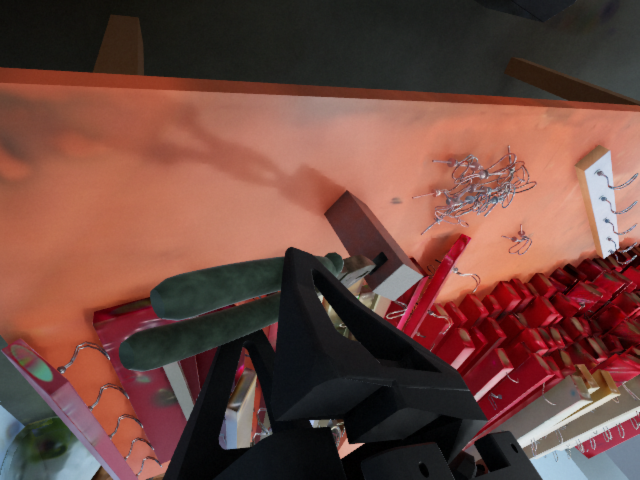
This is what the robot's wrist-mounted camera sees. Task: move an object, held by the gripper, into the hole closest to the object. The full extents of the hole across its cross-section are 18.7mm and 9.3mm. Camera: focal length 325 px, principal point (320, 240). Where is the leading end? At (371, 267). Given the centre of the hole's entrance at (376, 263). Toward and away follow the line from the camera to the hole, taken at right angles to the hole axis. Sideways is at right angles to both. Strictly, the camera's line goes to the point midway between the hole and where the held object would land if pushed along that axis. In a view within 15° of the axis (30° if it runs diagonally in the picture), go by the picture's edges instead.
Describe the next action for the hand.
Swing the object's back end 17° up in the image and 17° away from the camera, pivoting on its leading end. Shift the object 4.2 mm up in the image. Then push it straight in.
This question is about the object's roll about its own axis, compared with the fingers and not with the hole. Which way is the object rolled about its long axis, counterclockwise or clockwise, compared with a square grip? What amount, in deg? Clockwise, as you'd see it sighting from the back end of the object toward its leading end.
Counterclockwise, 1°
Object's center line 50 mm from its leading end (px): (337, 276)
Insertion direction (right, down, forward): [0.64, 0.34, 0.69]
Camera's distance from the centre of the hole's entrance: 25.0 cm
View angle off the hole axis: 36°
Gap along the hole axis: 3.9 mm
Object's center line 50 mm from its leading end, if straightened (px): (329, 245)
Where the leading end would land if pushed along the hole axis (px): (373, 268)
